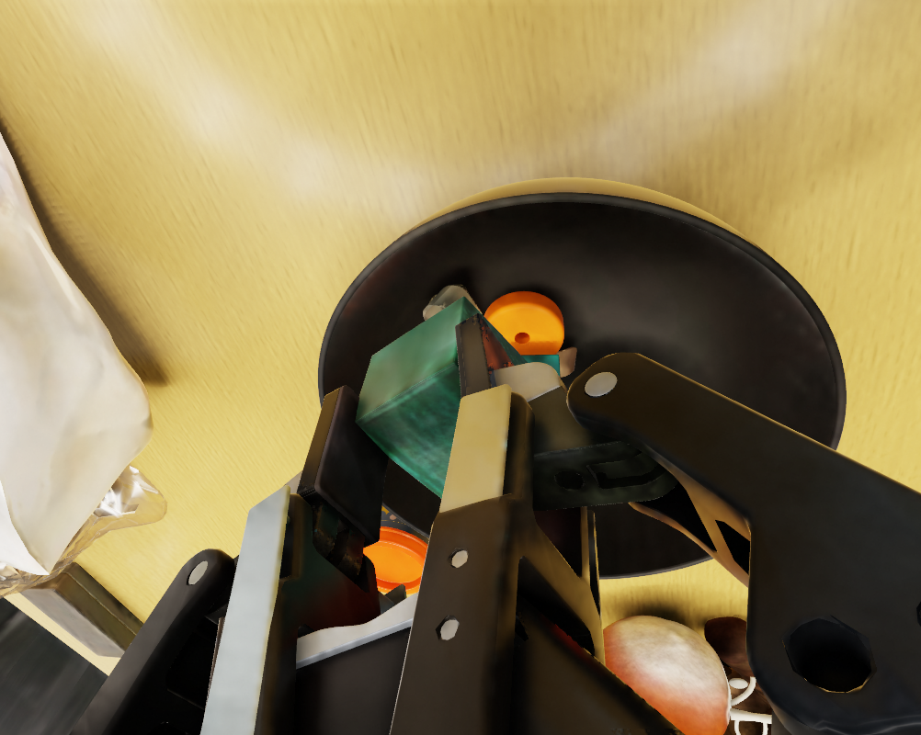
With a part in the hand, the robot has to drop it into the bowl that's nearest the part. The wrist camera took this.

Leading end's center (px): (458, 367)
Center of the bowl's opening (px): (551, 437)
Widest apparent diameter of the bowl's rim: 513 px
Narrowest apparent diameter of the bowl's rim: 369 px
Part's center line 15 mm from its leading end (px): (455, 401)
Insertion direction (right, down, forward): [0.20, -0.61, 0.77]
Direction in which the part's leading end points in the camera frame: [0.08, -0.63, 0.78]
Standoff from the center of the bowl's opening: 10.5 mm
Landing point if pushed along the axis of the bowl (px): (463, 347)
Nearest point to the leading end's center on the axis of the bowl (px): (550, 460)
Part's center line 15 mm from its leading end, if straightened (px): (449, 400)
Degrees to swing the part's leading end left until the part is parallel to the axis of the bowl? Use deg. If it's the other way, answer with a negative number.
-7
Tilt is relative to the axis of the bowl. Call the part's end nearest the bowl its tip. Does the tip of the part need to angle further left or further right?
Further right
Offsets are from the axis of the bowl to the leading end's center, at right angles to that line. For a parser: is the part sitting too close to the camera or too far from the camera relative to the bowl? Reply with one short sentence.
It is too close to the camera.
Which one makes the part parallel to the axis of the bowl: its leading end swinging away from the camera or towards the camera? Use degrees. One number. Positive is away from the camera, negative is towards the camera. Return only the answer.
0
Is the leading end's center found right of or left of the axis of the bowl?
Left
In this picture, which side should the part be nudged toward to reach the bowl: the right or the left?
It should be nudged toward the right.
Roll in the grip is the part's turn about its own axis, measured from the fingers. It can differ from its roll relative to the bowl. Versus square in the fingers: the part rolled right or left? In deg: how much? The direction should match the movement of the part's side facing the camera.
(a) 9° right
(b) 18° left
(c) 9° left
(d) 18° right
c
